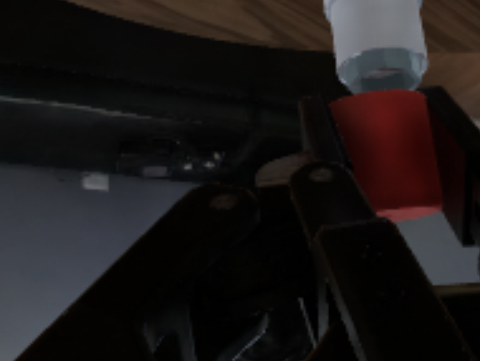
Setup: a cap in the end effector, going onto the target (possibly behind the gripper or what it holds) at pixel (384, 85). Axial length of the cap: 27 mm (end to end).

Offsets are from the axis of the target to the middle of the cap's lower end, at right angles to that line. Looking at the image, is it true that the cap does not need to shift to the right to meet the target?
No

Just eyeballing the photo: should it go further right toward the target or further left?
It should go further right.

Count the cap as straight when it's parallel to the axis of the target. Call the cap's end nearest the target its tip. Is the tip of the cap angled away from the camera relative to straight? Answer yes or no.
no

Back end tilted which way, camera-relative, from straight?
Away from the camera.

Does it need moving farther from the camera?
Yes.

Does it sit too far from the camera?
No.

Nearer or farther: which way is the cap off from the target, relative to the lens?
Nearer
